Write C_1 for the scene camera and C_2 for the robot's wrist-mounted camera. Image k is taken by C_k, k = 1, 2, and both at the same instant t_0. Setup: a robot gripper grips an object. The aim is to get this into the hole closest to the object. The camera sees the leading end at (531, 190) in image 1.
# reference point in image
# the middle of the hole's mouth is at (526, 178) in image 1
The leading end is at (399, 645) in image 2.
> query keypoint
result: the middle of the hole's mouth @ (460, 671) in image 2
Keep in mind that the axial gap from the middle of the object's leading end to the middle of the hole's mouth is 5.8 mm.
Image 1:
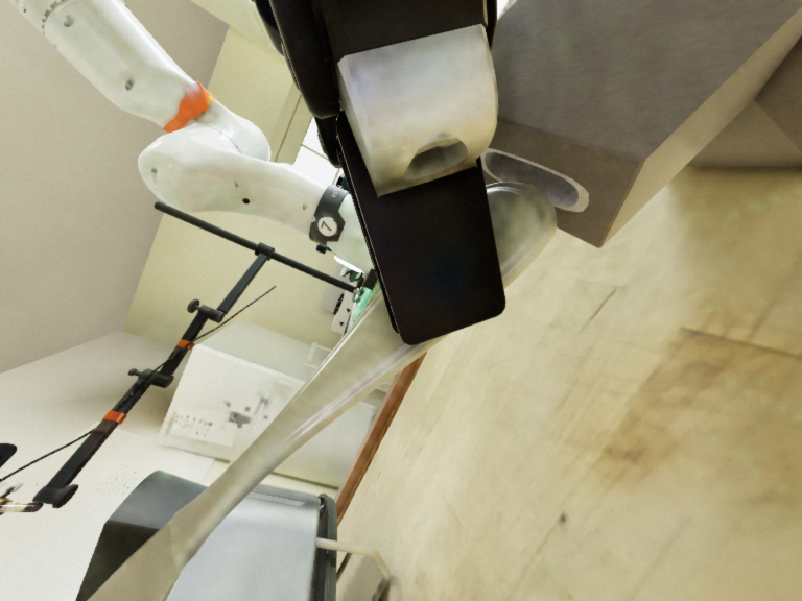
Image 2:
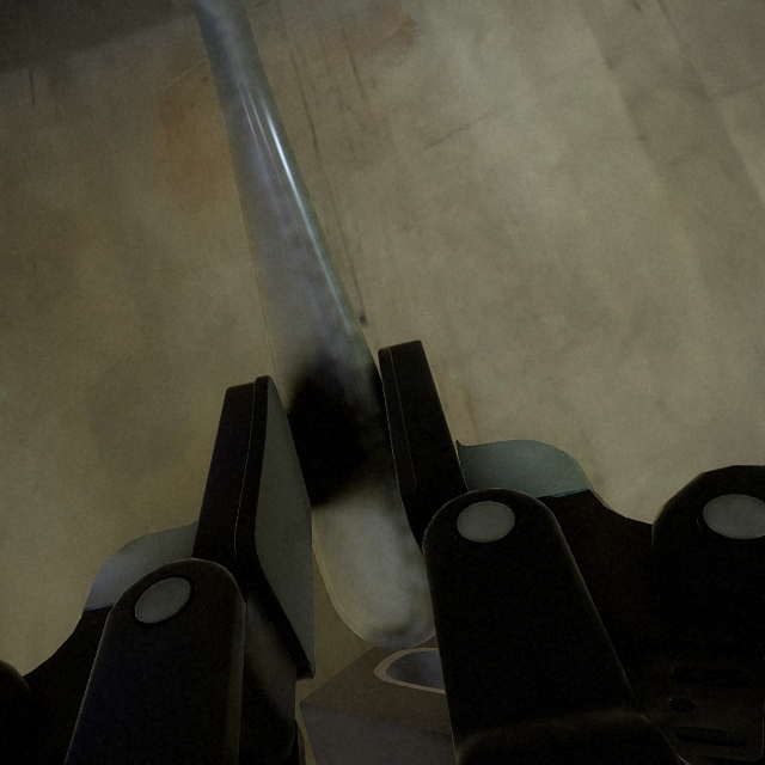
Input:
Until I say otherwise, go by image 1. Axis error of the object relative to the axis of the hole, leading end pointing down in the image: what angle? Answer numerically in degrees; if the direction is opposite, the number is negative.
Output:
-0.4
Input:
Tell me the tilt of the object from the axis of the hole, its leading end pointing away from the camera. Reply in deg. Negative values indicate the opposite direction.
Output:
-0.3
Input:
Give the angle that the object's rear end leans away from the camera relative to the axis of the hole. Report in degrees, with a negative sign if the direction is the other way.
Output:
0.3
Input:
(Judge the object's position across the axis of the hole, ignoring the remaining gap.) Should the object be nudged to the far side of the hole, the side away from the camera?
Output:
Yes
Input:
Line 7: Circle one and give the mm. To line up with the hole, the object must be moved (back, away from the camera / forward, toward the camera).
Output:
Back, away from the camera, 7 mm
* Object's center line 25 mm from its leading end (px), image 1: (454, 268)
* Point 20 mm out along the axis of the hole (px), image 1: (470, 233)
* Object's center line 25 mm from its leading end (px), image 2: (352, 483)
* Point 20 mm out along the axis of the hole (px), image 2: (422, 541)
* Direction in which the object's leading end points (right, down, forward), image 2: [0.28, 0.96, 0.03]
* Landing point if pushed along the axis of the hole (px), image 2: (410, 682)
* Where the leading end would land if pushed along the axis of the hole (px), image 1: (549, 172)
